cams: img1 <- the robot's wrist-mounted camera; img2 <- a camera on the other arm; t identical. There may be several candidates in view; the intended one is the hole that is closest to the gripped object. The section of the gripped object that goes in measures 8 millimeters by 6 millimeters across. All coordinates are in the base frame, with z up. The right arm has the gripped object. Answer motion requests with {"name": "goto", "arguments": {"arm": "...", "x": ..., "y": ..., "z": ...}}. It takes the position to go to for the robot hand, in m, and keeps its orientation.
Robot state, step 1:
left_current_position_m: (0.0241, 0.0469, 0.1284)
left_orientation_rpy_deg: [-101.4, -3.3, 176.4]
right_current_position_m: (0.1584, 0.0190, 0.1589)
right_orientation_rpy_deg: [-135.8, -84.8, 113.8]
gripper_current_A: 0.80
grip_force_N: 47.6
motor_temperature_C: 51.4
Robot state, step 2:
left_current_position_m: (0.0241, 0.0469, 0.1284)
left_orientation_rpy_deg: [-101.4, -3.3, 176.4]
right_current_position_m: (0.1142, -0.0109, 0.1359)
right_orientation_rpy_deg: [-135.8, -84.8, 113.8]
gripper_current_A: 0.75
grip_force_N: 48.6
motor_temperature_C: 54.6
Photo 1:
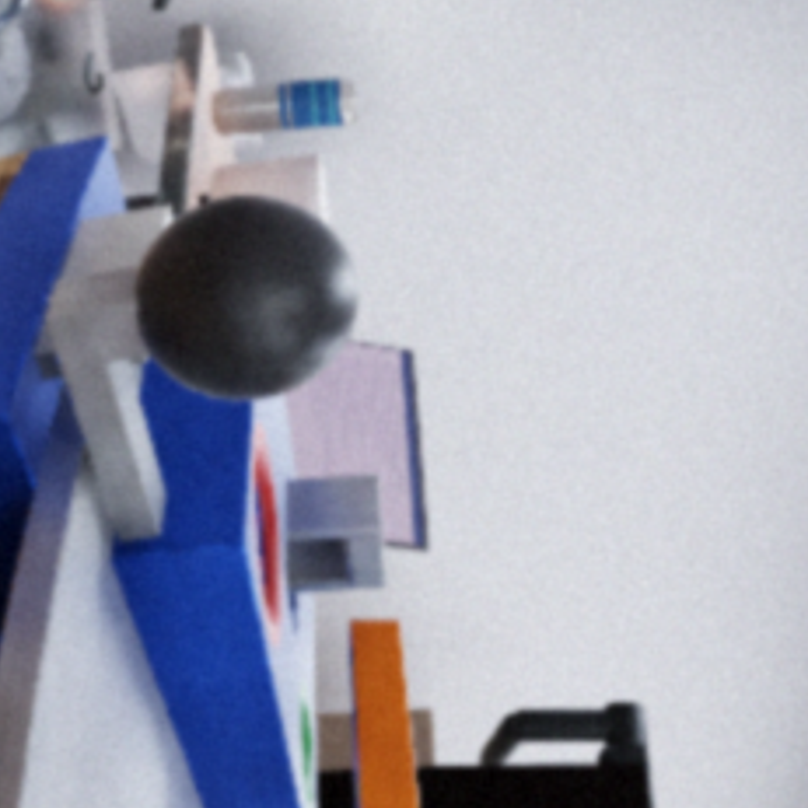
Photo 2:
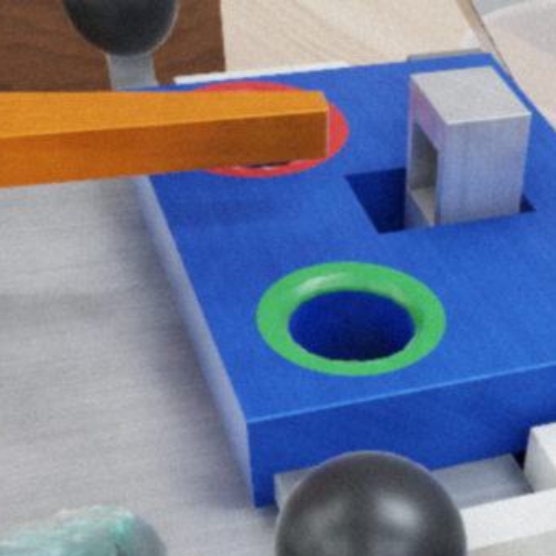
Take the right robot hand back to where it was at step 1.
{"name": "goto", "arguments": {"arm": "right", "x": 0.1584, "y": 0.0190, "z": 0.1589}}
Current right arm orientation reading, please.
[-135.8, -84.8, 113.8]
